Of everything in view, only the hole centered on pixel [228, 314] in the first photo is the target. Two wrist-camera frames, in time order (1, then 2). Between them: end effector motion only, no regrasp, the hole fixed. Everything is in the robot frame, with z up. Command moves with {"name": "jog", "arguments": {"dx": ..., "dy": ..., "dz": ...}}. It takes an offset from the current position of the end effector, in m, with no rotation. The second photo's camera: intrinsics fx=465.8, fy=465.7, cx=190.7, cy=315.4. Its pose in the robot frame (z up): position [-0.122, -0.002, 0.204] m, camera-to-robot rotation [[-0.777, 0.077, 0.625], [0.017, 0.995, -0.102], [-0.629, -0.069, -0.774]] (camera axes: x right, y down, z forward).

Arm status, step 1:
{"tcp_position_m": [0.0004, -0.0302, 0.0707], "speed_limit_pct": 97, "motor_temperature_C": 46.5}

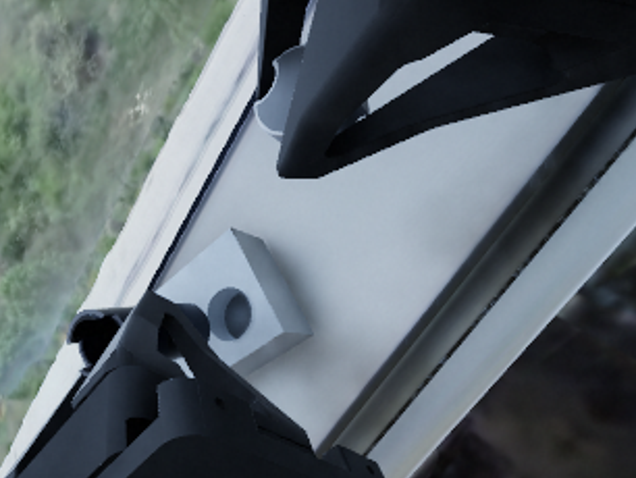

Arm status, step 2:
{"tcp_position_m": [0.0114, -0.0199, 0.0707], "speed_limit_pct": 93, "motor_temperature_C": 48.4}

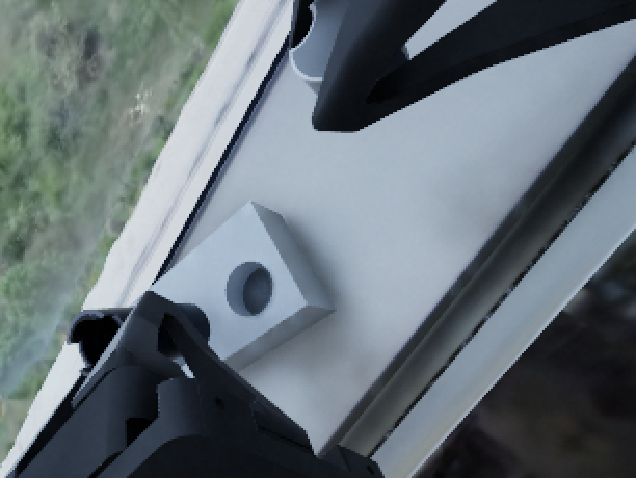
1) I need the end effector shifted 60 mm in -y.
{"name": "jog", "arguments": {"dx": 0.0000, "dy": -0.0600, "dz": 0.0000}}

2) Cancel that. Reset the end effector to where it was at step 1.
{"name": "jog", "arguments": {"dx": -0.0110, "dy": -0.0103, "dz": 0.0000}}
